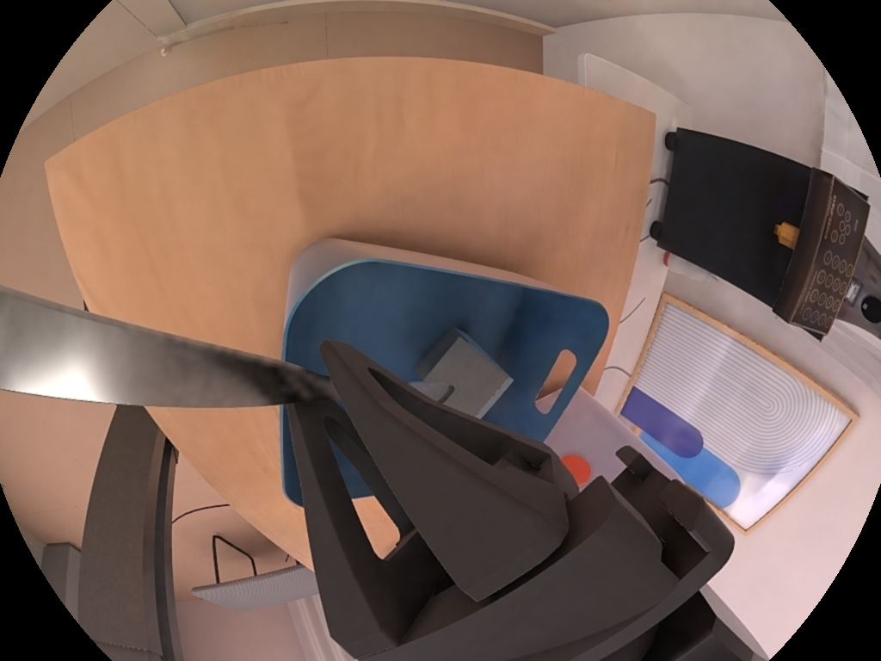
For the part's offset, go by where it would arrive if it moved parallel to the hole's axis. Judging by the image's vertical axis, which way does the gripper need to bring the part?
Down

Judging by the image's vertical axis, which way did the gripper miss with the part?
Up

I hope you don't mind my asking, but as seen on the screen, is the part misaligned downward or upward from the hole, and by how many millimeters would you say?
Upward, 1.2 mm

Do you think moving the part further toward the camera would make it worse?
Yes
